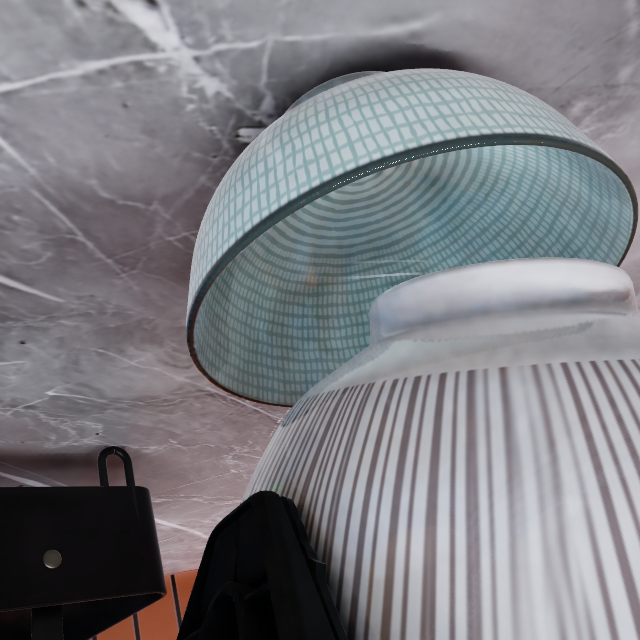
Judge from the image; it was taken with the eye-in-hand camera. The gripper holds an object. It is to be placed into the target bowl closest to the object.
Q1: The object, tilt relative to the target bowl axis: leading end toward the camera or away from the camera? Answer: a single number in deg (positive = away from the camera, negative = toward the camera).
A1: -12
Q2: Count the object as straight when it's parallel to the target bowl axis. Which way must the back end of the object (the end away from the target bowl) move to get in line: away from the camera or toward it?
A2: Toward it
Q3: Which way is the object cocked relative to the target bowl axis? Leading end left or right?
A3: right
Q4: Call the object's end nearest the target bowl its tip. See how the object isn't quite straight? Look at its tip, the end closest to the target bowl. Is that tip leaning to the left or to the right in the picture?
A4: Right
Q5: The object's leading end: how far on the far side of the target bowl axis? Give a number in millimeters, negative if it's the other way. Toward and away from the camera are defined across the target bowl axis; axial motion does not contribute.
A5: -28.5
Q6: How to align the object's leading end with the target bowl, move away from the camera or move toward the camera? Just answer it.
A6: away
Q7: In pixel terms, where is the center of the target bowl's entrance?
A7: (412, 304)
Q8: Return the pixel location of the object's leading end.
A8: (494, 294)
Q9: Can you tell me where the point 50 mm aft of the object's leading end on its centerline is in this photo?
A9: (525, 558)
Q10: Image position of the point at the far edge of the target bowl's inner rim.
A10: (449, 375)
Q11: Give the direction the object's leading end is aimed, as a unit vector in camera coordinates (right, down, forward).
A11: [-0.06, -0.97, 0.22]
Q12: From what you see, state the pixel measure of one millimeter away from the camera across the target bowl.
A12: 1.8
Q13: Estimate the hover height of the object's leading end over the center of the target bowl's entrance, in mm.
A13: 19.3 mm
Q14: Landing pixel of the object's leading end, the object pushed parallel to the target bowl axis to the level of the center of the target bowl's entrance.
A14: (461, 219)
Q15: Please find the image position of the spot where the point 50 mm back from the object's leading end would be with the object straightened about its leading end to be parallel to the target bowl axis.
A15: (606, 543)
